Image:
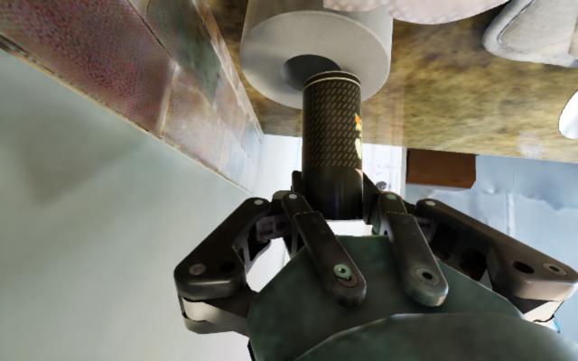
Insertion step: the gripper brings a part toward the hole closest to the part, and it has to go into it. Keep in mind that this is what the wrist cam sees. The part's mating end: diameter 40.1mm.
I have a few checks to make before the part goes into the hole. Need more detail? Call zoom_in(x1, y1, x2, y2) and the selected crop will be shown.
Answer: zoom_in(190, 50, 430, 290)
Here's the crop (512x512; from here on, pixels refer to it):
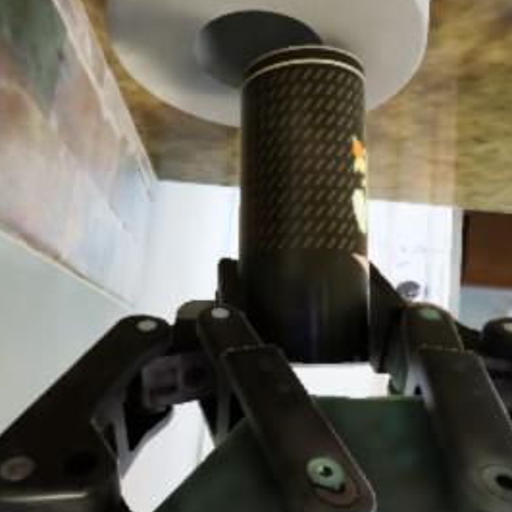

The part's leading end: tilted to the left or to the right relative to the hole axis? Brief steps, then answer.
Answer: Leading end at [301, 79]
50 mm back along its center line: [303, 230]
If it were straight, that would be at [285, 226]
The difference has a component of 18.9 px to the right
At about 3.24 px/mm, that's 18.9 / 3.24 = 5.8 mm
Its back end leans asin(5.8 / 50) = 7° that way, so its leading end points to the left
Answer: left

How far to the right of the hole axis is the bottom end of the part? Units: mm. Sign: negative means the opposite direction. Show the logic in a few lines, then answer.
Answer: Leading end at [301, 79], hole at [259, 56]
Gap along the axis ≈ 2.9 mm
Pushed straight in, it lands at [302, 71]
Its miss has a component of 43.9 px to the right
Scale that way ≈ 3.12 px/mm
Offset = 43.9 / 3.12 = 14.1 mm
Answer: 14.1

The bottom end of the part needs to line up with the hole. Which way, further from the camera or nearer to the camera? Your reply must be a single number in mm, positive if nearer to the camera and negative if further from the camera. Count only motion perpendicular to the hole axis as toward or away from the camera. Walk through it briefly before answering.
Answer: Leading end at [301, 79], hole at [259, 56]
Gap along the axis ≈ 2.9 mm
Pushed straight in, it lands at [302, 71]
Its miss has a component of 11.0 px further from the camera
Scale that way ≈ 1.9 px/mm
Offset = 11.0 / 1.9 = 5.8 mm
Answer: 5.8

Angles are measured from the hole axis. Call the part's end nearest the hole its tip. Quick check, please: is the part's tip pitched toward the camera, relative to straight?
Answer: Yes

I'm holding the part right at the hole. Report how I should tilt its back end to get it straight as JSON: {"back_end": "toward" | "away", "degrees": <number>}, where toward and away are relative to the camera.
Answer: {"back_end": "toward", "degrees": 4}
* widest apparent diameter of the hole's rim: 132 px
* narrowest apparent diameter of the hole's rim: 82 px
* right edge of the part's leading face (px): [363, 77]
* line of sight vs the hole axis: 55 degrees
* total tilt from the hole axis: 8 degrees
